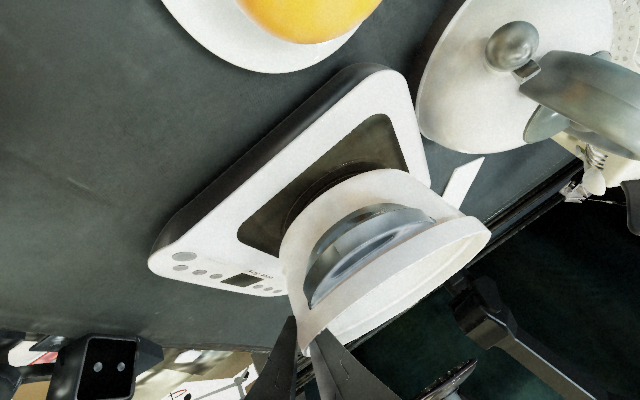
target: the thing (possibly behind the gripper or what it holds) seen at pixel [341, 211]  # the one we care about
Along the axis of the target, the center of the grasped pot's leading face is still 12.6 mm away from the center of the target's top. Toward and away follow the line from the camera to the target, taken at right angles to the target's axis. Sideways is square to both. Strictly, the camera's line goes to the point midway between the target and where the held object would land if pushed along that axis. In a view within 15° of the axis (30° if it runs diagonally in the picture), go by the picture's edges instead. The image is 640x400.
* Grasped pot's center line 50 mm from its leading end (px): (390, 287)
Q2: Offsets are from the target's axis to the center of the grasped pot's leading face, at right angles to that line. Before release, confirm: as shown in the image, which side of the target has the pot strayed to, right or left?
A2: Left
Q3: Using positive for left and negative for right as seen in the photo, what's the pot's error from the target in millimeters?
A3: +1.7 mm
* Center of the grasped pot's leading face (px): (346, 221)
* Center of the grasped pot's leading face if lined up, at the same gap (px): (350, 223)
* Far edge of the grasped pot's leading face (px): (361, 241)
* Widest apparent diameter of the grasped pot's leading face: 145 px
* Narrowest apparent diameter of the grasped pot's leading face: 63 px
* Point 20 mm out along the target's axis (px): (356, 231)
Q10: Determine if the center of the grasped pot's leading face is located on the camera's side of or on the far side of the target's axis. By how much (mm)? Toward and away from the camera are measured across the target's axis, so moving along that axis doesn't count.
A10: Camera's side, 6.2 mm
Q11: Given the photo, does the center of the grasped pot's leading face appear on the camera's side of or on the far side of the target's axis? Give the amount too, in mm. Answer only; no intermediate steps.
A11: Camera's side, 6.2 mm
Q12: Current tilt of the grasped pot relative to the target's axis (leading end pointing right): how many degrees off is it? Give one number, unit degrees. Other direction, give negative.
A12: 2
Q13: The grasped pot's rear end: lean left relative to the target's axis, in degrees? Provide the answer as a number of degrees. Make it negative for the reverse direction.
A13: 2
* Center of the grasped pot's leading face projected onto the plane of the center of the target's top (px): (336, 208)
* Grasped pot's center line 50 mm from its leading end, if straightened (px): (393, 284)
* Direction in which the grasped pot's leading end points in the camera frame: [-0.46, -0.71, 0.53]
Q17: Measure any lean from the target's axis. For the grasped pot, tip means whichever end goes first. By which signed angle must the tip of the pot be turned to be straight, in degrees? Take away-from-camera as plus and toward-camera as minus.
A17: +3°
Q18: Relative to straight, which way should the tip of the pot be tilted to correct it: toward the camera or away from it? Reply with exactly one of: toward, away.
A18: away
